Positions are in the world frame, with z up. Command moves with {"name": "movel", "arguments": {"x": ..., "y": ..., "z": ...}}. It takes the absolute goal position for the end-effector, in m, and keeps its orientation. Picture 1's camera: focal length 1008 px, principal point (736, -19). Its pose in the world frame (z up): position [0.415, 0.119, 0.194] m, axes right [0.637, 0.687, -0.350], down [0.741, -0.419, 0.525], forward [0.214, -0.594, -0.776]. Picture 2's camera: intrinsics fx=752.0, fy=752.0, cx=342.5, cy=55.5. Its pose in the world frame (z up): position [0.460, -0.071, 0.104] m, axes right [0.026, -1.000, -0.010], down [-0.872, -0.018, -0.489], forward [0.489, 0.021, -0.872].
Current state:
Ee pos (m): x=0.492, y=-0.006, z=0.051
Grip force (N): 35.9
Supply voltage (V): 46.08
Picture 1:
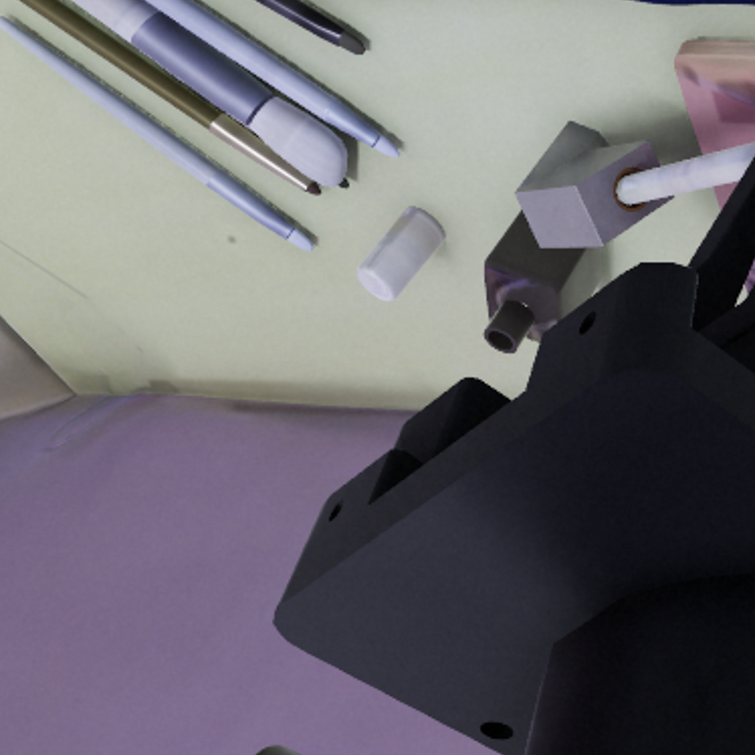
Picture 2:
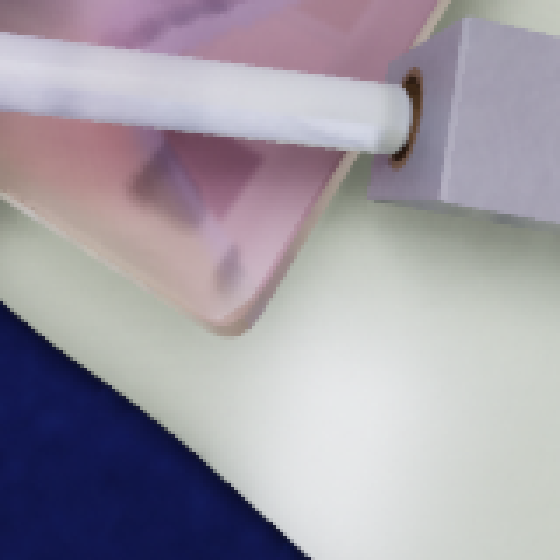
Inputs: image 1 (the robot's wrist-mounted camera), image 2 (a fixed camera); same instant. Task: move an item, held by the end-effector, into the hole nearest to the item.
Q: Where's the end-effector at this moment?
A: x=0.492, y=-0.006, z=0.051

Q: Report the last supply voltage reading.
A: 46.08 V
